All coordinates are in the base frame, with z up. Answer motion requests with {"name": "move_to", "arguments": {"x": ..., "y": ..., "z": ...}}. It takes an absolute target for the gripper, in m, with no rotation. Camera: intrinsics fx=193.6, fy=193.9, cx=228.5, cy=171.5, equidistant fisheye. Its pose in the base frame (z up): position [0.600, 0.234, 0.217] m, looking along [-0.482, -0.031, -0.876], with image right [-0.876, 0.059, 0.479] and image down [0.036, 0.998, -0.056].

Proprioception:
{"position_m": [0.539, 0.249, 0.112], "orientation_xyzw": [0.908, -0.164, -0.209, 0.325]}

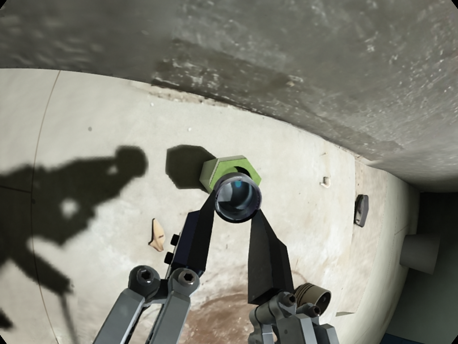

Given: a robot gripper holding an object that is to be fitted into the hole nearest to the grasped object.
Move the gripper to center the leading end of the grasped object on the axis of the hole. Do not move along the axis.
{"name": "move_to", "arguments": {"x": 0.534, "y": 0.253, "z": 0.113}}
